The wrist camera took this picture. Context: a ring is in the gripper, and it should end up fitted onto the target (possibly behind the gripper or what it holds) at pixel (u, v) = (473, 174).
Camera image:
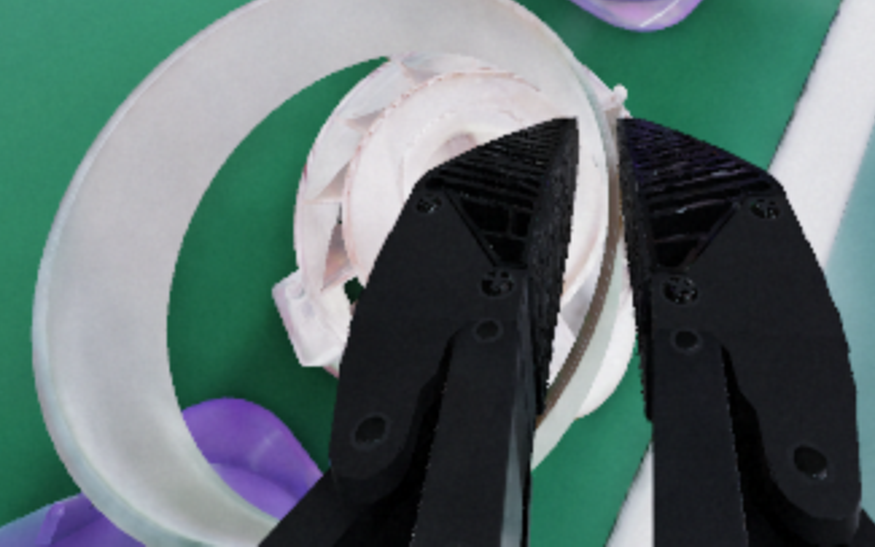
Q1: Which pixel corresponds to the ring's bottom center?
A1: [395, 239]
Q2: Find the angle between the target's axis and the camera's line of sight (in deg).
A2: 16
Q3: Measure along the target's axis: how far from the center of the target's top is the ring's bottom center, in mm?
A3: Unclear at this size: probably 0 to 20 mm. A closer look would help.
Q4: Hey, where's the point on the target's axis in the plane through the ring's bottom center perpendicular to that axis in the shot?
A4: [469, 159]
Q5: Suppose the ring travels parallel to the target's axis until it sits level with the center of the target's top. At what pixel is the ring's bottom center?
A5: [406, 249]
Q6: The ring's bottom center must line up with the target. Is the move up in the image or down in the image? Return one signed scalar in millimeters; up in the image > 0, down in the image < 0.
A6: 23
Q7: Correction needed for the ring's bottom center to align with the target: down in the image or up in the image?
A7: Up
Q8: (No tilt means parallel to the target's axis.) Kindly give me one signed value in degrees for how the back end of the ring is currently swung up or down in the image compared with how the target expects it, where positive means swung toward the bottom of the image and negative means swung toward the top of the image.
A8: -4°
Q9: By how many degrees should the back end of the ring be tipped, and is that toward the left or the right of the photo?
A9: 4°, toward the right.
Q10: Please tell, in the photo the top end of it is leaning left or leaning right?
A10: left
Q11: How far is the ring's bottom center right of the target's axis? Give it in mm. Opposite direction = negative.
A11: -19
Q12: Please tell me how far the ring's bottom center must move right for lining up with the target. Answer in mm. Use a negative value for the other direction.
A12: 19
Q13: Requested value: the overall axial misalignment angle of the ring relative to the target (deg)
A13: 6
